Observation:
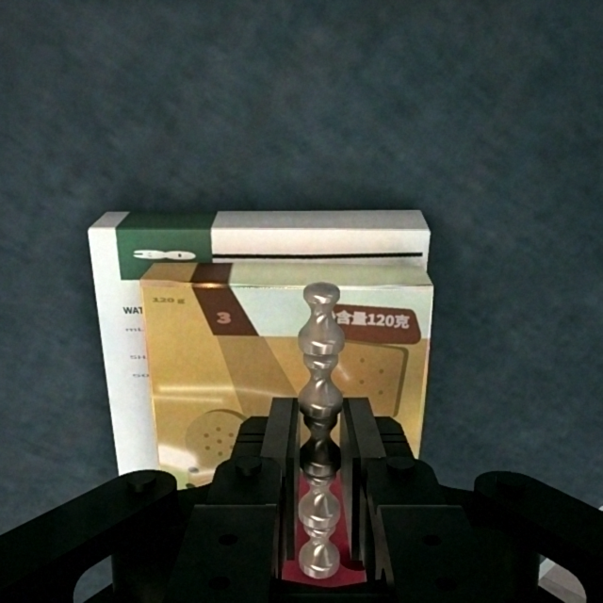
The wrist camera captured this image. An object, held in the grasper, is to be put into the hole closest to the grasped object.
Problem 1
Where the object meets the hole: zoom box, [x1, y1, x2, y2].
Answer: [190, 403, 390, 603]
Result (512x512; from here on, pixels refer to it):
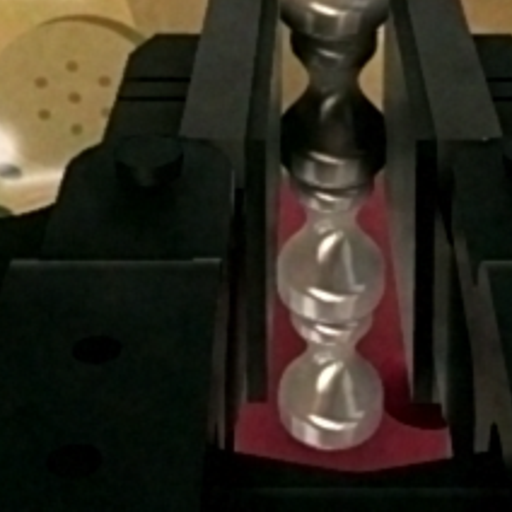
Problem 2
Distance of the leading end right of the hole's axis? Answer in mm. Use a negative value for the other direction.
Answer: -11
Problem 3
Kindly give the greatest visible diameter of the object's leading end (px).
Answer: 103 px
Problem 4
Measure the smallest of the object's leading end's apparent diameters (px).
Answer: 76 px
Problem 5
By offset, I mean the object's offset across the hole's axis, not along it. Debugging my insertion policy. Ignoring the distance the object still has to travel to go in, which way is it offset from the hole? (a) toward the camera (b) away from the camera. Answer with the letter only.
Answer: a
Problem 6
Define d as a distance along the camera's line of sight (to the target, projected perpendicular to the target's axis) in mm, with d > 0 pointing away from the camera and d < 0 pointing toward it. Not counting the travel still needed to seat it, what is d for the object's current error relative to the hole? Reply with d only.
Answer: -11
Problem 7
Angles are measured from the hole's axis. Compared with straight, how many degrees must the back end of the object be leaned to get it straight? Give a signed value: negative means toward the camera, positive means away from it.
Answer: -2.5°
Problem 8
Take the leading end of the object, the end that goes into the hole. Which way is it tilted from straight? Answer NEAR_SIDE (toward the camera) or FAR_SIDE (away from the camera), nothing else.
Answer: NEAR_SIDE
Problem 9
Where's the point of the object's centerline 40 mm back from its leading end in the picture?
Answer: [333, 88]
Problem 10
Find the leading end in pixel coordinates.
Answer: [330, 415]
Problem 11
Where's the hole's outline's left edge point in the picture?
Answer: [373, 383]
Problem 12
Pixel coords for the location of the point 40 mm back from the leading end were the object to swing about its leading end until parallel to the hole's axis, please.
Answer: [333, 98]
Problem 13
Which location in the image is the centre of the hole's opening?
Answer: [428, 386]
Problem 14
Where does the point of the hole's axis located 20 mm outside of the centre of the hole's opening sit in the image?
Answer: [434, 245]
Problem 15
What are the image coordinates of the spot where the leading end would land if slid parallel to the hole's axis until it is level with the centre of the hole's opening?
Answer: [330, 460]
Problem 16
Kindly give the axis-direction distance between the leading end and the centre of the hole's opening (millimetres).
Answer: 6 mm
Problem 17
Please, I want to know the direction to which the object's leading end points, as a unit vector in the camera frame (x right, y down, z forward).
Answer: [0.00, 0.94, 0.35]
